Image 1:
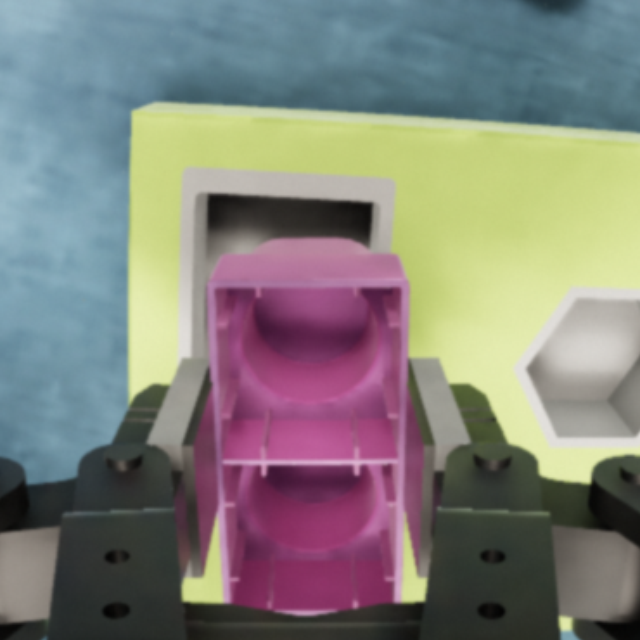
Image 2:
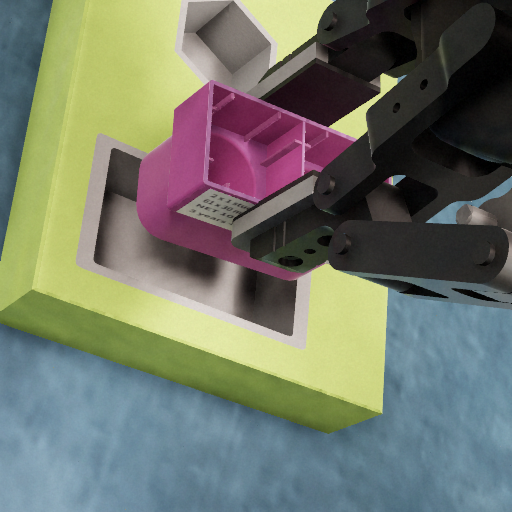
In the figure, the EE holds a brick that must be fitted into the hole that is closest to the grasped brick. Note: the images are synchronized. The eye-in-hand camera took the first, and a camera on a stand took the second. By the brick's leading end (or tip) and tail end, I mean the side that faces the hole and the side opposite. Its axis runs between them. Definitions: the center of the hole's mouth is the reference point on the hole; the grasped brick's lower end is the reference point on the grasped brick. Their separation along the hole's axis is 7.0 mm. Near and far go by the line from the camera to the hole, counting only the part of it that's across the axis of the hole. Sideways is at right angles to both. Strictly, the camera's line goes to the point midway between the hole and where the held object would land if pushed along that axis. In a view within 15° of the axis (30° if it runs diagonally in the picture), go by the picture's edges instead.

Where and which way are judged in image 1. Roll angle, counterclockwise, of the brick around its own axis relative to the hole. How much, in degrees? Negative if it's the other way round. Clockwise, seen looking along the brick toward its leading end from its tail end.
+4

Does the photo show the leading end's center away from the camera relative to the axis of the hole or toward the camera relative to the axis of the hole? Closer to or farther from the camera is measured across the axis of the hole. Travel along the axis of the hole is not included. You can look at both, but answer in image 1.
Away

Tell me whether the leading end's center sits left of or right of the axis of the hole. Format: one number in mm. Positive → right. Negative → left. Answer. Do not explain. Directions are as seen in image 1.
+7.0

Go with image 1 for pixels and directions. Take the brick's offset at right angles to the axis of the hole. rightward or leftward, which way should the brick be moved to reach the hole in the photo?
leftward
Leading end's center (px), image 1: x=312, y=380
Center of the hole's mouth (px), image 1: x=279, y=358
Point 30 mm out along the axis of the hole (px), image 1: x=272, y=414
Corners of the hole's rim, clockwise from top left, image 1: x=194, y=192, x=380, y=202, x=358, y=504, x=190, y=495
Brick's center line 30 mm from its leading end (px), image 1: x=310, y=443
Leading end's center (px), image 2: x=225, y=217
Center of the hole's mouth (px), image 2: x=204, y=244
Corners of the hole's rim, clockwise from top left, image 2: x=111, y=146, x=301, y=227, x=292, y=337, x=92, y=262
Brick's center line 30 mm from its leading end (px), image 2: x=286, y=178
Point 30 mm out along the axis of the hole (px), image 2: x=263, y=206
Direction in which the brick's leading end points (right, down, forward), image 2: [-0.57, 0.33, 0.75]
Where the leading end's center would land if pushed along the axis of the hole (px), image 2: x=212, y=225
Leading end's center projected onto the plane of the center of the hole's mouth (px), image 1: x=312, y=368
